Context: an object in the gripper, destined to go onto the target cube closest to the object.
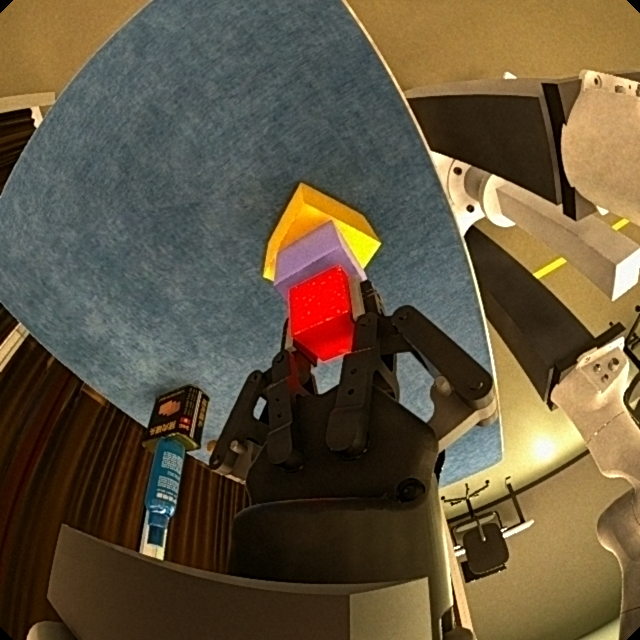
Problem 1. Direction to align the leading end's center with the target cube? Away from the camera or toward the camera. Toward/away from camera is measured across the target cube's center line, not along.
Away

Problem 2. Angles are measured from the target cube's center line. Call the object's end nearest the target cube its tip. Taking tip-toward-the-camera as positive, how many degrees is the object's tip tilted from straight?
13.7 degrees

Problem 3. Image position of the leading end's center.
(327, 293)

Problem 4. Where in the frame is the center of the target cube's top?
(326, 294)

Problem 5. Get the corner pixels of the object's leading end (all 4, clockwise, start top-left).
(288, 289), (339, 263), (364, 297), (317, 318)

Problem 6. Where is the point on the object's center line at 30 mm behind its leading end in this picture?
(333, 332)

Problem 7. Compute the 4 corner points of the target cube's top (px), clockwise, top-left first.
(272, 285), (341, 244), (377, 302), (314, 335)

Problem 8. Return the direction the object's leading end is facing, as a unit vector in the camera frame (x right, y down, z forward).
[-0.09, -0.78, 0.62]

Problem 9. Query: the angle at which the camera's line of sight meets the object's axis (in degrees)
47.1 deg

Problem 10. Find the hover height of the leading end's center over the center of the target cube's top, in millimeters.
7.3 mm

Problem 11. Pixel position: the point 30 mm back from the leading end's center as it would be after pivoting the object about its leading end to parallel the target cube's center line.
(333, 323)

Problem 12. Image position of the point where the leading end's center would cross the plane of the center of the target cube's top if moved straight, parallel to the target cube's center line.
(326, 287)
